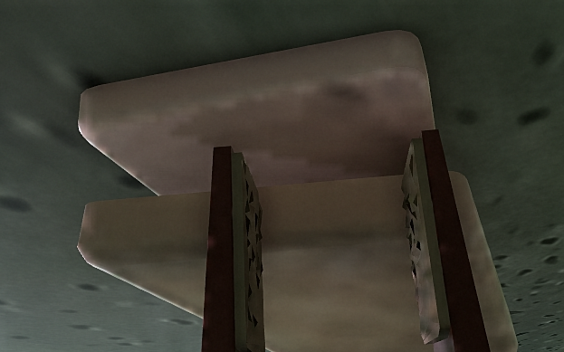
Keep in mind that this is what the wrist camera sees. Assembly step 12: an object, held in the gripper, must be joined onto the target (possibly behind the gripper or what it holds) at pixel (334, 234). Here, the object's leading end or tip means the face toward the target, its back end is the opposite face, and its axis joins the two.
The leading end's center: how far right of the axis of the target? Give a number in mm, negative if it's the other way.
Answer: 4.3
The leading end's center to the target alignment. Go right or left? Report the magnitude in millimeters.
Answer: left, 4.3 mm
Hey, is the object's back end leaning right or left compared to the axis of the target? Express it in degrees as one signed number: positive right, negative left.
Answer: -1
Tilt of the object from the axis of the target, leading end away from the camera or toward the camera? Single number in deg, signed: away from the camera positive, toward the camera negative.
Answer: 8
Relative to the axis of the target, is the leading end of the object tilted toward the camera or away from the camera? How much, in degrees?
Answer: away, 8°
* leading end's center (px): [353, 277]
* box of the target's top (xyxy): [72, 46, 456, 309]
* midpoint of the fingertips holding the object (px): [328, 166]
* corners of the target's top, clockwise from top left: [72, 133], [423, 46], [456, 281], [299, 309]
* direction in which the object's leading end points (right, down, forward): [-0.09, -0.84, 0.53]
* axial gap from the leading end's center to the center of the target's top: 16.1 mm
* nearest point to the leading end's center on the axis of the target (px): [340, 279]
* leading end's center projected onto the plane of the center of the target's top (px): [347, 232]
